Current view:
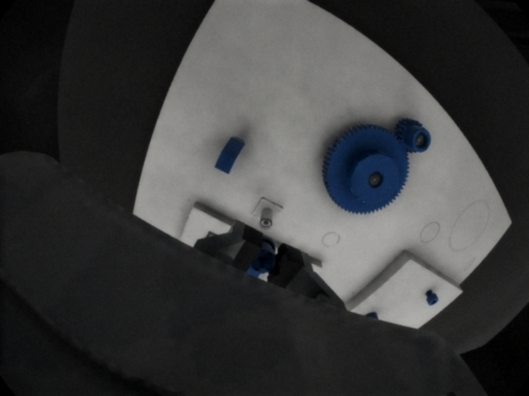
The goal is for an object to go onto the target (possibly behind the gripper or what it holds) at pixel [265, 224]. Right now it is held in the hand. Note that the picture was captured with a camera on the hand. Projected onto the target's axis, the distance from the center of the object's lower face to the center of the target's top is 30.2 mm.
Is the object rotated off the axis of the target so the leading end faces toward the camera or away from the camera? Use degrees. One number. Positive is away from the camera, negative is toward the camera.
12
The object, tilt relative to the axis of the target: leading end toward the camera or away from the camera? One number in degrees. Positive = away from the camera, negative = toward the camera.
12
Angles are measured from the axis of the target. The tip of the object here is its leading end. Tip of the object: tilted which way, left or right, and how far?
4° to the left
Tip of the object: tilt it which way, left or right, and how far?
4° to the right
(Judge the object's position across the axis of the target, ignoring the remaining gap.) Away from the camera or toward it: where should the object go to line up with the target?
Away from it
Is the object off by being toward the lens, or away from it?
Toward the lens, 5.0 mm.
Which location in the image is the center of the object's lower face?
(261, 247)
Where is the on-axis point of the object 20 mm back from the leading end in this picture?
(262, 267)
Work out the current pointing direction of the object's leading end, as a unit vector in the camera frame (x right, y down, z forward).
[-0.03, -0.27, 0.96]
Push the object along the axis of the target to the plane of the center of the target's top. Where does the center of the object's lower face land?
(265, 217)
